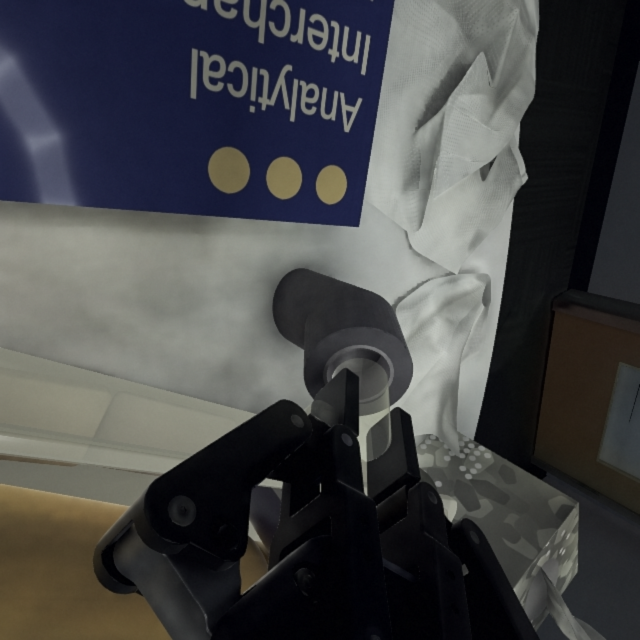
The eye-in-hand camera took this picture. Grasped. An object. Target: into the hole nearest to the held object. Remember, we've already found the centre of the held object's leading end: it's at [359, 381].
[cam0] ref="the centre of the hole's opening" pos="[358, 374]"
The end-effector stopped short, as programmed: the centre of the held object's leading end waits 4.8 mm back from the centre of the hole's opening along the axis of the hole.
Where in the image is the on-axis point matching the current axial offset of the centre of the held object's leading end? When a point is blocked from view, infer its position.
[359, 381]
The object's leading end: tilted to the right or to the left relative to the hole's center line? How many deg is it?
Right, 6 deg
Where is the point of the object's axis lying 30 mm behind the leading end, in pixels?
[359, 425]
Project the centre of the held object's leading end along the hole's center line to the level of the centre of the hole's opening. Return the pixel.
[358, 375]
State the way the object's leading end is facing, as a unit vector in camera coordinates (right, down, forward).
[0.09, -0.47, 0.88]
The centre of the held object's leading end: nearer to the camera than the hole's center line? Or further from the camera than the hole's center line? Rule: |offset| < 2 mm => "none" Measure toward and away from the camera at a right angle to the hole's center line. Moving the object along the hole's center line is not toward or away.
none
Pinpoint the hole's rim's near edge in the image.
[354, 348]
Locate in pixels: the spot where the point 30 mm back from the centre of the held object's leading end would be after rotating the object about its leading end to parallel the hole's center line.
[367, 426]
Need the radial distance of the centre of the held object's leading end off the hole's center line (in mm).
0.5 mm
